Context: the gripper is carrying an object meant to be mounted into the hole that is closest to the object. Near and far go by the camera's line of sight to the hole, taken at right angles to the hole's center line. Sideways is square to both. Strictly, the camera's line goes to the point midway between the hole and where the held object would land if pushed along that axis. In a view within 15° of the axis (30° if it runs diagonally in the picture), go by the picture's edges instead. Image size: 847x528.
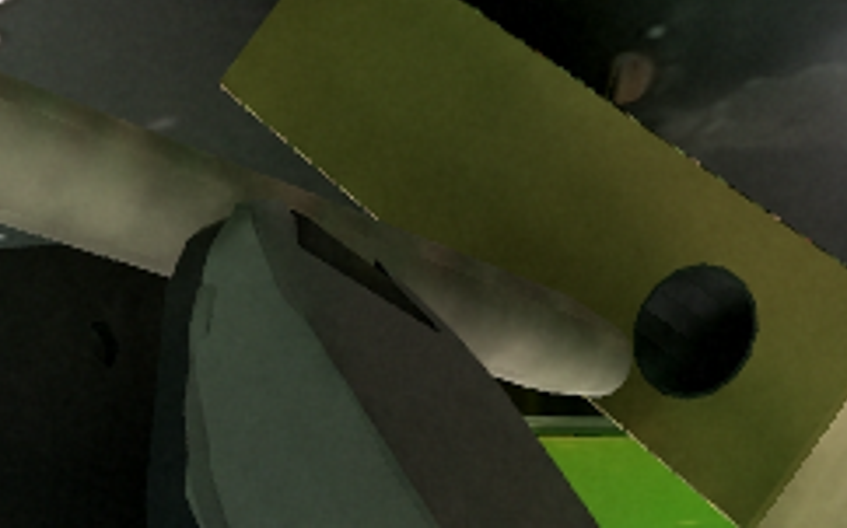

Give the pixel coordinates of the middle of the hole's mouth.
(694, 330)
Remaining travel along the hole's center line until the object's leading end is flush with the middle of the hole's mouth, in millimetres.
6 mm
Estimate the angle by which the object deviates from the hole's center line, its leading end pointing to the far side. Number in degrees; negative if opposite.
6
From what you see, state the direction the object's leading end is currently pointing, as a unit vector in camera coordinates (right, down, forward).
[0.57, 0.35, 0.75]
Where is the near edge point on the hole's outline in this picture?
(741, 361)
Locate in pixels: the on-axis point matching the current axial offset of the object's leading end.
(650, 300)
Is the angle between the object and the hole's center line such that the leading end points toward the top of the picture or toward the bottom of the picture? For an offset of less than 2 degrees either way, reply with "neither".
Up
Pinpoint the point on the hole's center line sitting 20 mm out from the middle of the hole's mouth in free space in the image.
(529, 215)
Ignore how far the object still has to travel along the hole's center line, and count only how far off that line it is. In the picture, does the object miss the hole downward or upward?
It misses downward in the picture.
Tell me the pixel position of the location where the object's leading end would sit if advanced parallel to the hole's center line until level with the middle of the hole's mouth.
(660, 393)
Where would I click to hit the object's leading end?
(615, 364)
